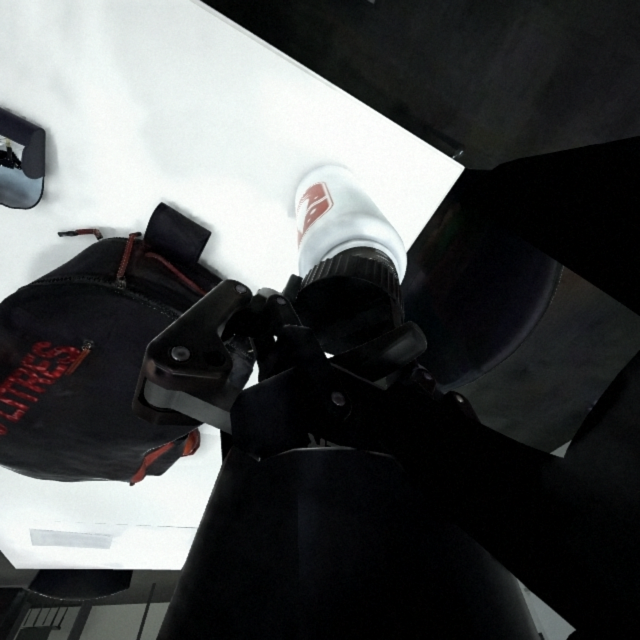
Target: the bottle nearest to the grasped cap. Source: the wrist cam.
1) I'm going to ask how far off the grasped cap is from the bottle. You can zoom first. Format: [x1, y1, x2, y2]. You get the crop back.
[230, 200, 430, 400]
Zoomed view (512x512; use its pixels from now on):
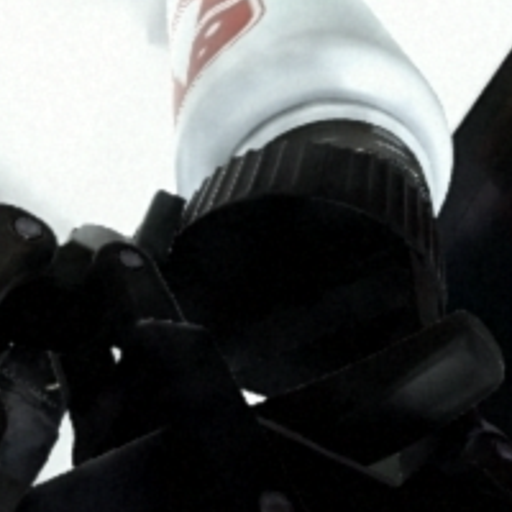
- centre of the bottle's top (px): (336, 239)
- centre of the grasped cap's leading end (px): (307, 254)
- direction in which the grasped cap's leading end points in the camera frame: [0.19, -0.68, 0.71]
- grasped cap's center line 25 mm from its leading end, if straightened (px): (324, 314)
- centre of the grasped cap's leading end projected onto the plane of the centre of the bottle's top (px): (298, 222)

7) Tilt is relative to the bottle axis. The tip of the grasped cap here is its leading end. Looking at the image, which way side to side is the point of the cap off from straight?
Right

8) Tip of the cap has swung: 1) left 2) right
2

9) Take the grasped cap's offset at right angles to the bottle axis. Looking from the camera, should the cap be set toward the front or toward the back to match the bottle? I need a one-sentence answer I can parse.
It should be set toward the back.

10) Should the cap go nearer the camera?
No
